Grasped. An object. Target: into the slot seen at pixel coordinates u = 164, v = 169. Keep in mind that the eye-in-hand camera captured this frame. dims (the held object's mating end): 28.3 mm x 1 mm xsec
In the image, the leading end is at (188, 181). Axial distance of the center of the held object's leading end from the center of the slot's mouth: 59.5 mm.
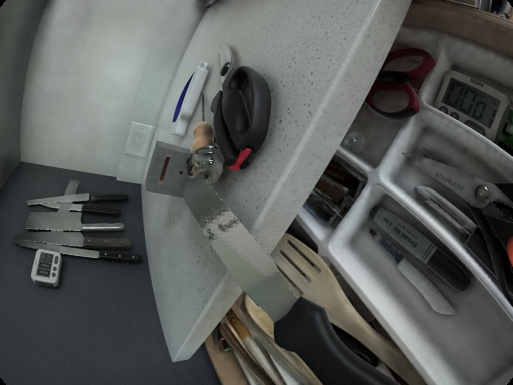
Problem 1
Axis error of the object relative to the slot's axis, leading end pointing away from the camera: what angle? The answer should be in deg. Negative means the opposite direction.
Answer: -7
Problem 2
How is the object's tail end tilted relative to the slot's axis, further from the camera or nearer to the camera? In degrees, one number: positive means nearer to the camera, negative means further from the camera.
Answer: -7
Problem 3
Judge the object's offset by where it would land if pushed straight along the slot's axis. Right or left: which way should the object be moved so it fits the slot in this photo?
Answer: left
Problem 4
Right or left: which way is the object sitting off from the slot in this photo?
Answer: right
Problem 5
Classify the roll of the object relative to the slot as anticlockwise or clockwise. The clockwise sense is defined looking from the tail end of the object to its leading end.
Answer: clockwise
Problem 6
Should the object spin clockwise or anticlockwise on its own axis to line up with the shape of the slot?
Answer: anticlockwise
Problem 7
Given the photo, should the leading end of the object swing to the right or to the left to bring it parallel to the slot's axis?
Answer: right
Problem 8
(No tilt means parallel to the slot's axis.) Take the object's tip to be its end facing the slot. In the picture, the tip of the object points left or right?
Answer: left
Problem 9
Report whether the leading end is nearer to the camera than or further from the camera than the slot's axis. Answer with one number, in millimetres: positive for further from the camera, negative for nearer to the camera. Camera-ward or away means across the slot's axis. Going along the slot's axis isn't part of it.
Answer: -4
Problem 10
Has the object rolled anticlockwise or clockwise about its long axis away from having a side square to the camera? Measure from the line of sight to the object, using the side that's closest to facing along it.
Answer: anticlockwise
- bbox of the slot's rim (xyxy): [159, 156, 170, 181]
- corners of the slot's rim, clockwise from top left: (166, 156), (170, 157), (163, 181), (159, 181)
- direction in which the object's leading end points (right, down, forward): [-0.56, -0.53, 0.63]
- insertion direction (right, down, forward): [-0.49, -0.46, 0.74]
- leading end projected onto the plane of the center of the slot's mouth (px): (177, 160)
